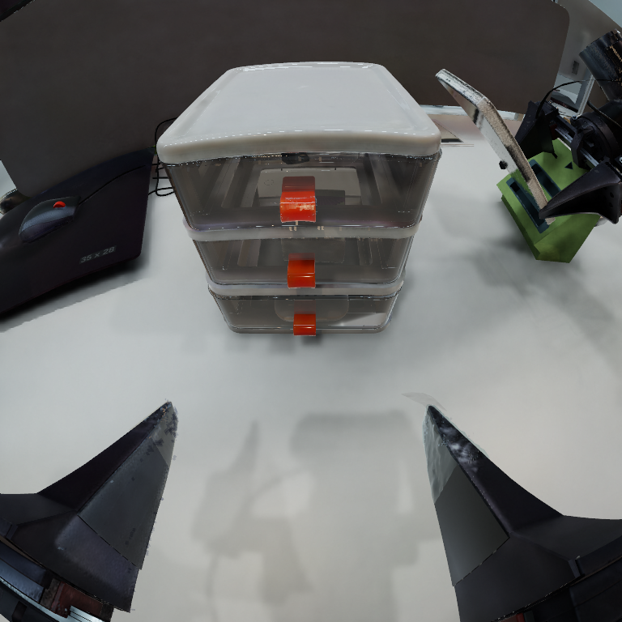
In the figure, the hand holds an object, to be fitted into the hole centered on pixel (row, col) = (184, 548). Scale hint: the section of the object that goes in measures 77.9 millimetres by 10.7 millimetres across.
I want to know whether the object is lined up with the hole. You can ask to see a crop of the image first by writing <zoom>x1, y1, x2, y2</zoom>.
<zoom>302, 20, 622, 340</zoom>
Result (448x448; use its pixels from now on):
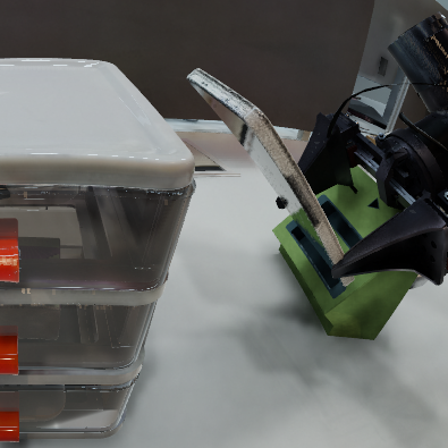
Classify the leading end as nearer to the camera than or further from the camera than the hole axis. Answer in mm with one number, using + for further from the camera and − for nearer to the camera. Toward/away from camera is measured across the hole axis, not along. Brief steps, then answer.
Leading end at [325, 251], hole at [344, 229]
Gap along the axis ≈ 21.8 mm
Pushed straight in, it lands at [336, 266]
Its miss has a component of 24.0 px nearer to the camera
Scale that way ≈ 0.94 px/mm
Offset = 24.0 / 0.94 = 25.5 mm
=> -25.5
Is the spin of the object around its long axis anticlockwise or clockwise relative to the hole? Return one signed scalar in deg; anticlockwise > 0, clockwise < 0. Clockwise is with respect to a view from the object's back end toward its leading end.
2
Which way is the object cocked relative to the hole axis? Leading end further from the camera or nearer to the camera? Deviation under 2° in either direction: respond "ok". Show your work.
Leading end at [325, 251]
50 mm back along its center line: [303, 212]
If it were straight, that would be at [293, 212]
The difference has a component of 5.5 px nearer to the camera
At about 0.99 px/mm, that's 5.5 / 0.99 = 5.6 mm
Its back end leans asin(5.6 / 50) = 6° that way, so its leading end points further from the camera
=> Further
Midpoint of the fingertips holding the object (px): [306, 234]
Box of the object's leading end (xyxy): [297, 219, 354, 287]
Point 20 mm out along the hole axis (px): [334, 214]
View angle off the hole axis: 43°
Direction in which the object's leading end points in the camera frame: [0.79, 0.27, 0.55]
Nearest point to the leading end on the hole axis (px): [333, 213]
